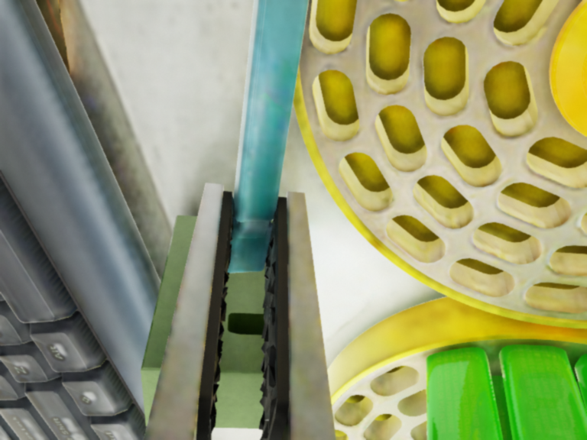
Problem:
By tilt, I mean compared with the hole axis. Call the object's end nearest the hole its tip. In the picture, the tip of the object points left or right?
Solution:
left

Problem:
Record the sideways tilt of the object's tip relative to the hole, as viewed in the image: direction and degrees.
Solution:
Left, 4°

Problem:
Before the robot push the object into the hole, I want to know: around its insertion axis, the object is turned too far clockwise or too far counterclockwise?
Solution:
Too far counterclockwise

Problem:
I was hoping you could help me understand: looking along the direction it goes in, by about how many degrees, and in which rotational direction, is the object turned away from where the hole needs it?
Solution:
12° counterclockwise

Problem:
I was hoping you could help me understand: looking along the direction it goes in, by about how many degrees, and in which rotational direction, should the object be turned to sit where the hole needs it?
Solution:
12° clockwise

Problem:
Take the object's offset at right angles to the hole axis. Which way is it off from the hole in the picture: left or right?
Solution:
Left

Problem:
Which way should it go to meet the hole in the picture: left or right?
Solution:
Right

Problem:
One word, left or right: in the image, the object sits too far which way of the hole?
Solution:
left

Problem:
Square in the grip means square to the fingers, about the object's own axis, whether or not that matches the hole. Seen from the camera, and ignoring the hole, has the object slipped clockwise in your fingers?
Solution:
No

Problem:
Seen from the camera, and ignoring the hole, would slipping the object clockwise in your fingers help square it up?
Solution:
Yes
